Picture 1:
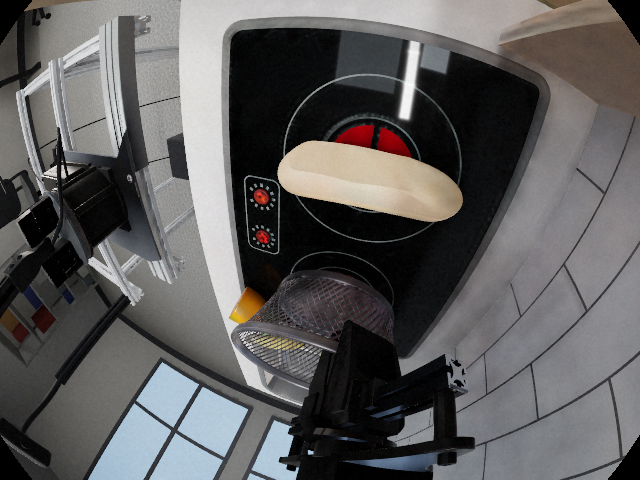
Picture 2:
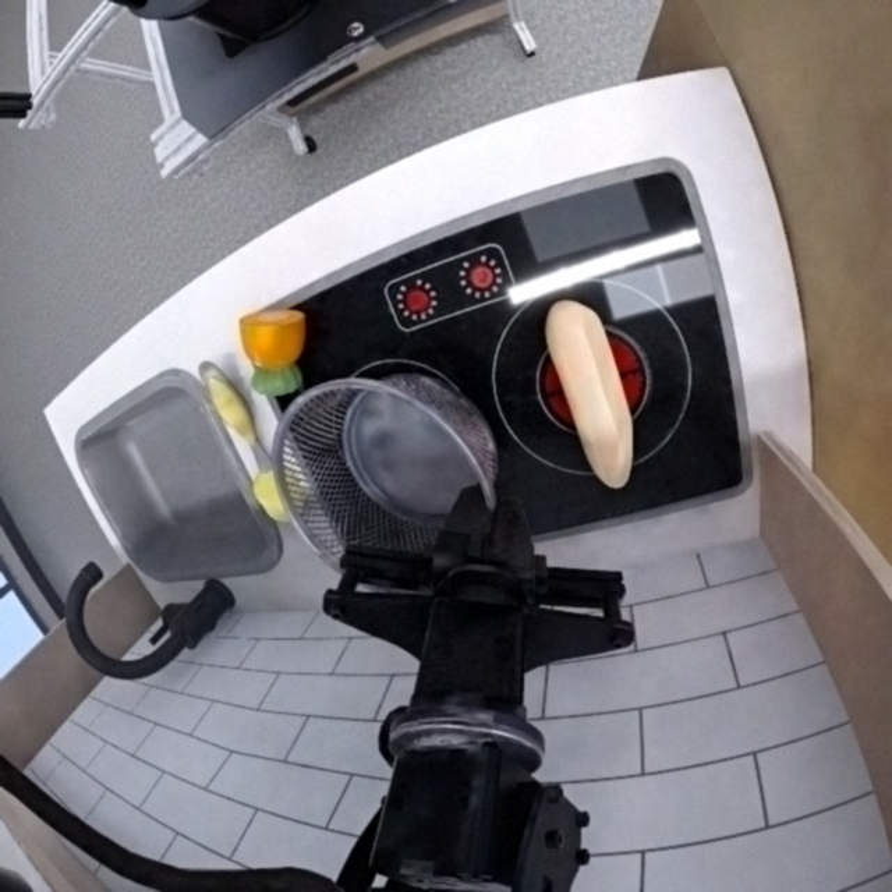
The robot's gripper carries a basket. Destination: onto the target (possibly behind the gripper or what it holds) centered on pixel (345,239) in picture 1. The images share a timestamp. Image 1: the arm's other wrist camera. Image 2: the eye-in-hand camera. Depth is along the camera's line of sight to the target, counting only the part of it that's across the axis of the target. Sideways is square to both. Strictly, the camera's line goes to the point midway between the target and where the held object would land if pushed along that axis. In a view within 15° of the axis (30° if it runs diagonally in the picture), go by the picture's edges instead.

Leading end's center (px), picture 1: [335, 308]
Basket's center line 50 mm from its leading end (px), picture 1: [311, 373]
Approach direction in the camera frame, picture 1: [0.30, -0.57, 0.76]
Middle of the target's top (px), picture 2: [490, 400]
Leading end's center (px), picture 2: [418, 451]
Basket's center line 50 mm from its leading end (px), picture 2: [372, 502]
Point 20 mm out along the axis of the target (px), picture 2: [484, 413]
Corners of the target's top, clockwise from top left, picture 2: [244, 330], [676, 165], [743, 487], [358, 566]
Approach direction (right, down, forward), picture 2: [0.23, -0.40, 0.89]
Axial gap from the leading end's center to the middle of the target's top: 32 mm
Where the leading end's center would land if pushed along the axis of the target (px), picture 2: [434, 428]
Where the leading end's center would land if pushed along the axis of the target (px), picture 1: [345, 278]
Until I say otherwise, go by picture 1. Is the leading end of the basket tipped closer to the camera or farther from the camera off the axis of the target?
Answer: Closer
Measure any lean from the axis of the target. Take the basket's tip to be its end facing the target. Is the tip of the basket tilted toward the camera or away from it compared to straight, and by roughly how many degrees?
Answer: Toward the camera, 7.5°
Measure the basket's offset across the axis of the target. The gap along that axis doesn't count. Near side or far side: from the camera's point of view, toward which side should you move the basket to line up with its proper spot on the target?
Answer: Near side
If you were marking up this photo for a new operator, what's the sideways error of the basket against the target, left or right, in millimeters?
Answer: Right, 10 mm
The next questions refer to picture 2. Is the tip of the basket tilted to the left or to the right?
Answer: The tip is tilted to the right.
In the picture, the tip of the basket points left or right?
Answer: right
